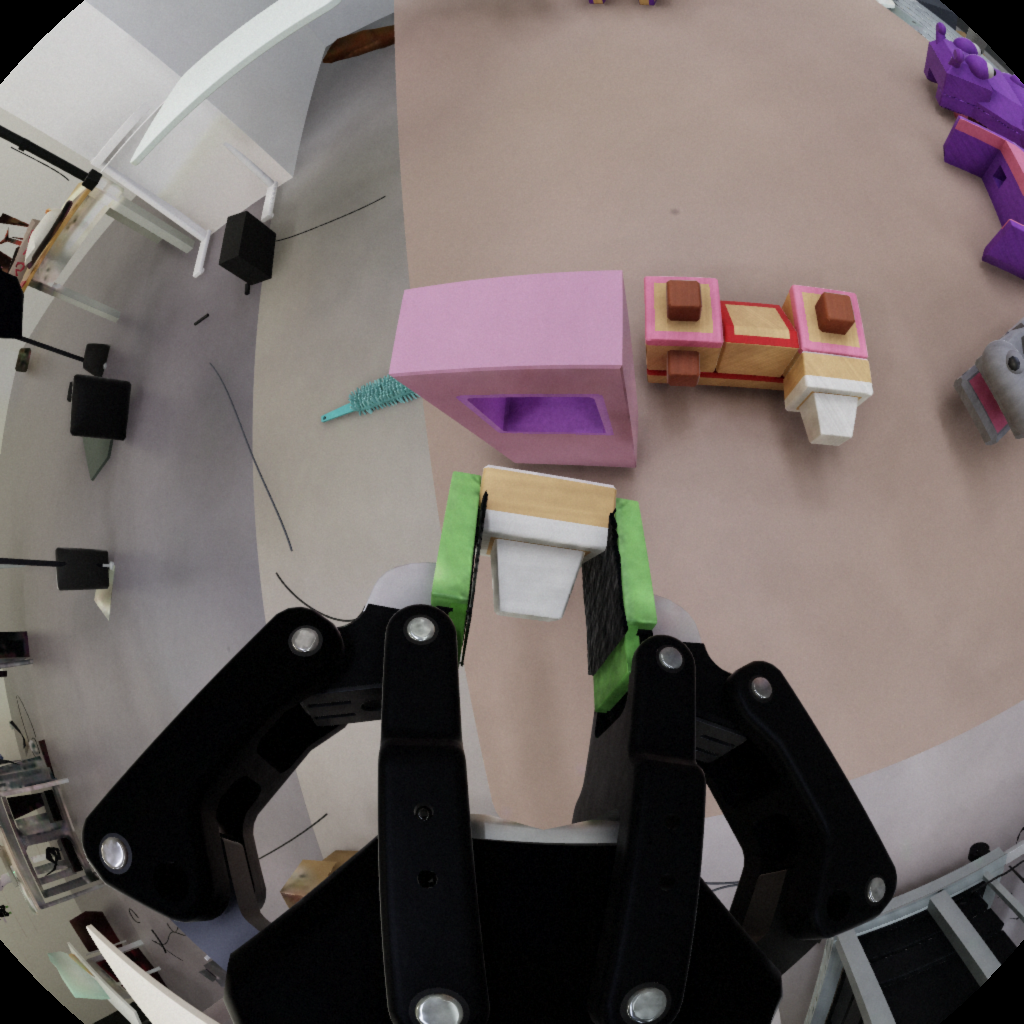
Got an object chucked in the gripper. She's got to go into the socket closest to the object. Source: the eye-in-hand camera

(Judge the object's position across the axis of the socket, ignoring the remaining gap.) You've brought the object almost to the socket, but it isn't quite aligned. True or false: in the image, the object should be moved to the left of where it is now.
True
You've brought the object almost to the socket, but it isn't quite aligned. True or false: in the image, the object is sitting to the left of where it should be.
False
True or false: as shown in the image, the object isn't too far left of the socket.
True
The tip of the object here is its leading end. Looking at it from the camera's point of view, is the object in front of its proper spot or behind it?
front
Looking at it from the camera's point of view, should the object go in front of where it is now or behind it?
behind
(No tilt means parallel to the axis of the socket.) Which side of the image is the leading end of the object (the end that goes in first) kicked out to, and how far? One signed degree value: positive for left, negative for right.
-2°
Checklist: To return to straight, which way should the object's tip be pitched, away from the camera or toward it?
The tip should be pitched 11° toward the camera.
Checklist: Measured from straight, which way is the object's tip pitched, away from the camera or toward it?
The tip is pitched 11° away from the camera.
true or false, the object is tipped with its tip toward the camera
false
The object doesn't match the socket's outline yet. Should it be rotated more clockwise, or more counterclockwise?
It should be rotated more counterclockwise.
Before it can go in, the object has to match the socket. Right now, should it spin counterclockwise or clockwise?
counterclockwise
